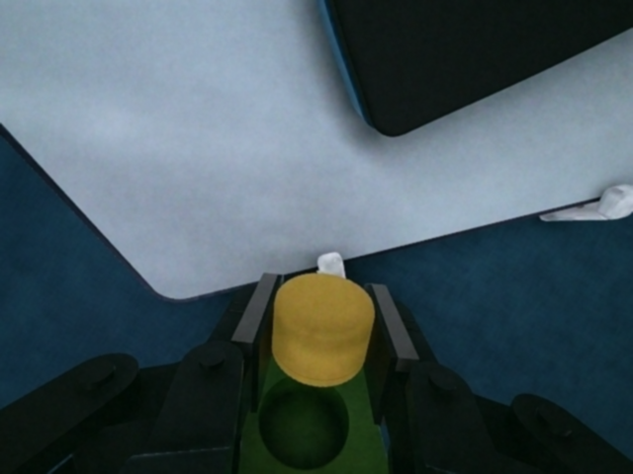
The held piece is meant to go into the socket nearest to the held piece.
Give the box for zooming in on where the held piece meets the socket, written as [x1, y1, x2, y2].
[180, 224, 430, 474]
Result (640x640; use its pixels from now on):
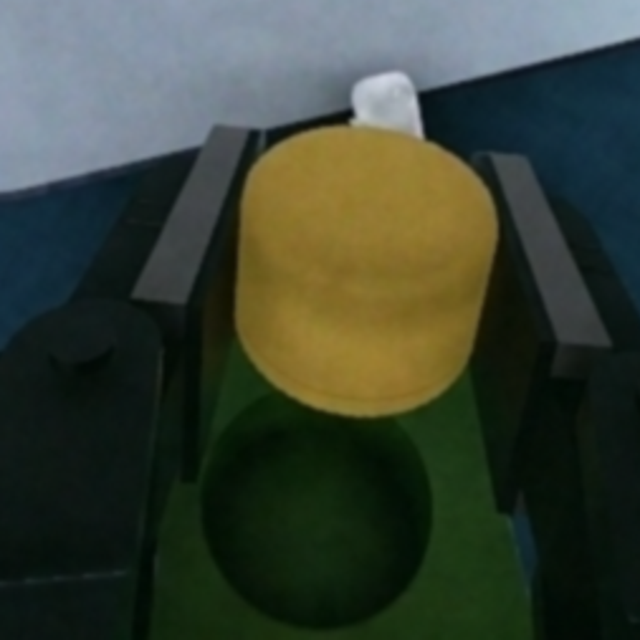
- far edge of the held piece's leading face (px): [369, 227]
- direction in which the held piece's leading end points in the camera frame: [-0.10, 0.90, 0.43]
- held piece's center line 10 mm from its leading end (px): [363, 247]
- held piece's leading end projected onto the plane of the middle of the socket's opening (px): [325, 466]
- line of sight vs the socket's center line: 31°
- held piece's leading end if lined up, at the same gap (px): [348, 327]
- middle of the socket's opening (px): [318, 488]
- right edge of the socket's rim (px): [432, 516]
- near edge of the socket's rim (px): [292, 625]
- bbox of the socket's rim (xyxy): [200, 384, 432, 629]
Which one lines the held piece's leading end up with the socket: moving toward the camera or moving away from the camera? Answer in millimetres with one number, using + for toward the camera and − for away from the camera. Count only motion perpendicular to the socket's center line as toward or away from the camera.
3.4
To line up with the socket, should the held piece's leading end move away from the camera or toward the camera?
toward
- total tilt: 2°
